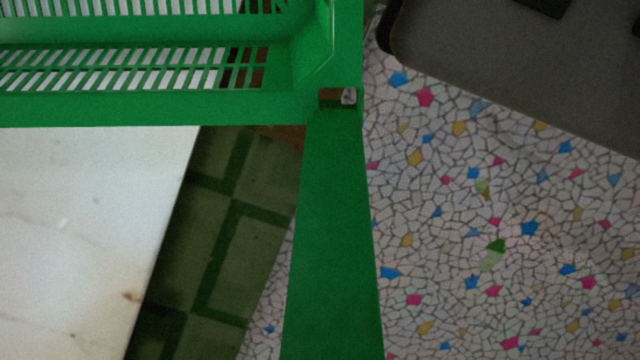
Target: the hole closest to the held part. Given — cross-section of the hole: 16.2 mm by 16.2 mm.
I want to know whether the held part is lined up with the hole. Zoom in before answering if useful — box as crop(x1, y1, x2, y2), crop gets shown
crop(250, 50, 400, 200)
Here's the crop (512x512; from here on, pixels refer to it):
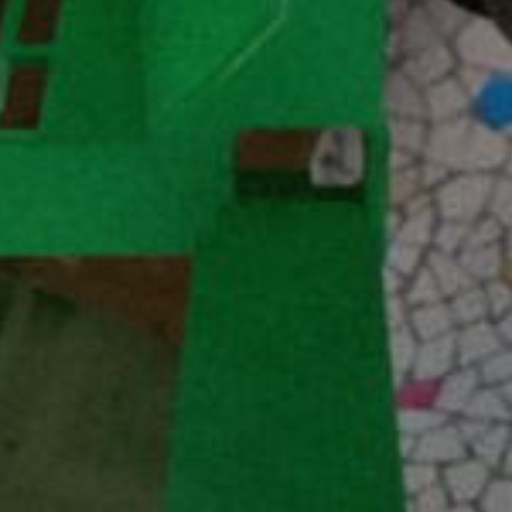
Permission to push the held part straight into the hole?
Not yet. Shift the held part 2.1 mm right and 4.3 mm to the near side. Then push it straight in.
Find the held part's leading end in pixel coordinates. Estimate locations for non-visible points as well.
[290, 268]
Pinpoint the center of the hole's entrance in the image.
[304, 196]
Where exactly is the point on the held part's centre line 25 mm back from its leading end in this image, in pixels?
[290, 365]
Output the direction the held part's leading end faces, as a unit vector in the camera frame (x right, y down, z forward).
[0.02, -0.46, 0.89]
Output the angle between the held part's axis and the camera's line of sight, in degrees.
23
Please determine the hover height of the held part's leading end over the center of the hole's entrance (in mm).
10.9
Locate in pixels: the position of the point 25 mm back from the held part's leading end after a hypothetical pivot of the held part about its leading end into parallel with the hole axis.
[294, 363]
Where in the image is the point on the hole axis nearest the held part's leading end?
[307, 230]
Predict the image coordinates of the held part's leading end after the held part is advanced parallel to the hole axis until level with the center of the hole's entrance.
[288, 232]
